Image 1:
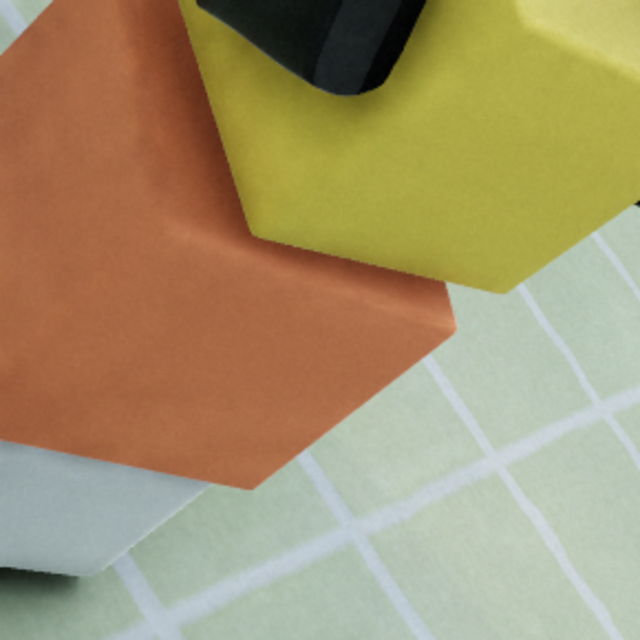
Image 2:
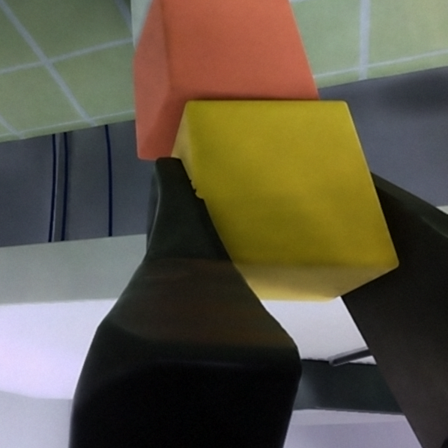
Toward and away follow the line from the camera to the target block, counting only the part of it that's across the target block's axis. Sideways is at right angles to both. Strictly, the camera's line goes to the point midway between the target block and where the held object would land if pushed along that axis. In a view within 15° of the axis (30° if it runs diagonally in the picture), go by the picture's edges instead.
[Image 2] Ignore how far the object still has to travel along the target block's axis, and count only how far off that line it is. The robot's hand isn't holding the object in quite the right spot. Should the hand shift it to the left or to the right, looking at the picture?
It should shift it to the left.

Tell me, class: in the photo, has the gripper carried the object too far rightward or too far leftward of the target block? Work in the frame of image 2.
It has carried it too far rightward.

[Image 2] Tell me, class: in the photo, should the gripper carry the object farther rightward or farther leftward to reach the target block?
It should carry it farther leftward.

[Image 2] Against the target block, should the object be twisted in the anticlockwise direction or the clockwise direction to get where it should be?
clockwise

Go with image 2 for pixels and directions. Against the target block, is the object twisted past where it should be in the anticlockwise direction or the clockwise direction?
anticlockwise

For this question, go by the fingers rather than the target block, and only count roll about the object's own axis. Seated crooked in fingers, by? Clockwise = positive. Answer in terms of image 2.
-4°

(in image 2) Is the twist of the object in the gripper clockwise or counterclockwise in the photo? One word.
counterclockwise

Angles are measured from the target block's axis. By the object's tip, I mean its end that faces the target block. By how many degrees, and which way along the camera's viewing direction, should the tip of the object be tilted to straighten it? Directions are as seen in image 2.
3° away from the camera
